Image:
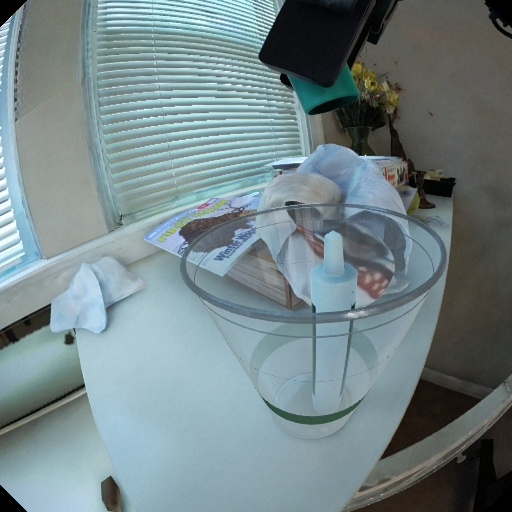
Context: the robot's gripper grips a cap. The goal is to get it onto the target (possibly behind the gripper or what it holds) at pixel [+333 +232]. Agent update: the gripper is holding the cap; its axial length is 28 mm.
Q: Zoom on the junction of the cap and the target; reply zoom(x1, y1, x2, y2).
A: zoom(190, 70, 450, 330)
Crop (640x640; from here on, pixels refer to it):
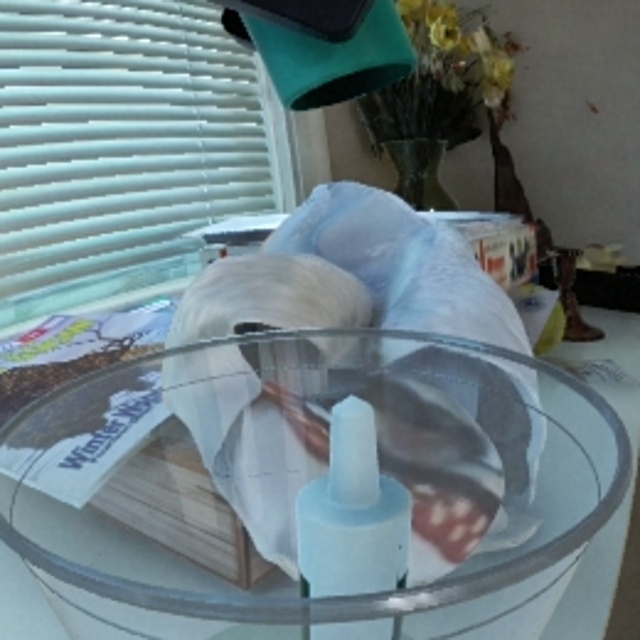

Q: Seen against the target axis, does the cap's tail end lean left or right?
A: Left

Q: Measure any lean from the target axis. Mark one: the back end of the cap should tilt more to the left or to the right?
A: right

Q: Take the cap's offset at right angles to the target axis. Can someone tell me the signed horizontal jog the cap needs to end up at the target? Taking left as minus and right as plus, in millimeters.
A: -3.4 mm

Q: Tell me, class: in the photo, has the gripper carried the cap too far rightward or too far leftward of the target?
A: It has carried it too far rightward.

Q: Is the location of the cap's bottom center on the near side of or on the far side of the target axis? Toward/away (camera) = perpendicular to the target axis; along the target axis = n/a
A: Near side

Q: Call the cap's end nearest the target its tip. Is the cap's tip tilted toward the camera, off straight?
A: Yes.

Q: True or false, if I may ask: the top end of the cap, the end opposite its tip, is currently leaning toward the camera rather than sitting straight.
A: False

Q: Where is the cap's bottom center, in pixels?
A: [352, 89]

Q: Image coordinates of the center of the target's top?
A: [352, 399]

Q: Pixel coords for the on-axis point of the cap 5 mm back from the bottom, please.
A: [337, 54]

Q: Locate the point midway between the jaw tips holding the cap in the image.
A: [276, 36]

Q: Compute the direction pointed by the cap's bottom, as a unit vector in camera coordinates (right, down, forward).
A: [0.32, 0.91, 0.25]

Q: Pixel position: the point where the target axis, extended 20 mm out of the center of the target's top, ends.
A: [344, 256]

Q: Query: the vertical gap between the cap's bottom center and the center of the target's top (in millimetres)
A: 41.9

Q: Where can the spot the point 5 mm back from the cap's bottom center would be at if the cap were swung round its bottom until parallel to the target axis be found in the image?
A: [346, 52]

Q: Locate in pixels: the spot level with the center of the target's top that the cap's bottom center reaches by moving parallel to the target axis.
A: [376, 404]
